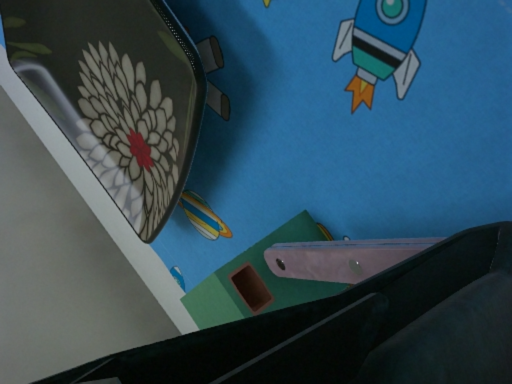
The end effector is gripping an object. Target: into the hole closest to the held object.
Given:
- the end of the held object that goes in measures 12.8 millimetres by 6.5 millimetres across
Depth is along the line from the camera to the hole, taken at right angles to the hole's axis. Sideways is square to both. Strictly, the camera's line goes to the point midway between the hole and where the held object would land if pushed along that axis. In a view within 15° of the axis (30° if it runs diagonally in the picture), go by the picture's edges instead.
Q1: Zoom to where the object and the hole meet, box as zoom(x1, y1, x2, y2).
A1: zoom(210, 170, 360, 320)
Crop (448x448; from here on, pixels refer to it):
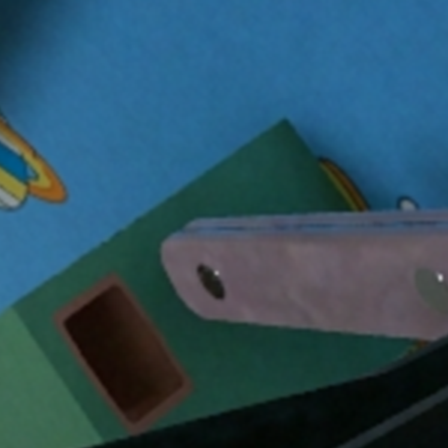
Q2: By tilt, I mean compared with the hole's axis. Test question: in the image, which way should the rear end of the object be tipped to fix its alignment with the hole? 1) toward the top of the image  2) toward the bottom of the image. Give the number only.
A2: 1
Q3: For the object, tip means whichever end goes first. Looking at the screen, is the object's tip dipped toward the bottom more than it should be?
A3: No
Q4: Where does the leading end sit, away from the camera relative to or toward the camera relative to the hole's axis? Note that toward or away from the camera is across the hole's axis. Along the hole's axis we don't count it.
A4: Away
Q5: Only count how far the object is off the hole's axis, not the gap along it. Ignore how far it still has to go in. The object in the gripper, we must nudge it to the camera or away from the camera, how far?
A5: To the camera, 10.6 mm.
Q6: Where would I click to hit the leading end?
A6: x=185, y=268
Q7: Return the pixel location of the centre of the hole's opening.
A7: x=123, y=353
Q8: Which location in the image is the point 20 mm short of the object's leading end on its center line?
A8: x=261, y=270
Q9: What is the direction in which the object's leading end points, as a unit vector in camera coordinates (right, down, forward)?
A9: [-0.45, 0.12, 0.89]
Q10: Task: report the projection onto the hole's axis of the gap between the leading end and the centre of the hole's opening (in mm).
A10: 8.9
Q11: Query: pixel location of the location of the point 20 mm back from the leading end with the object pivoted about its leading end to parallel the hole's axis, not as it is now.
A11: x=250, y=226
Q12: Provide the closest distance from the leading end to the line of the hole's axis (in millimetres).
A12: 11.9
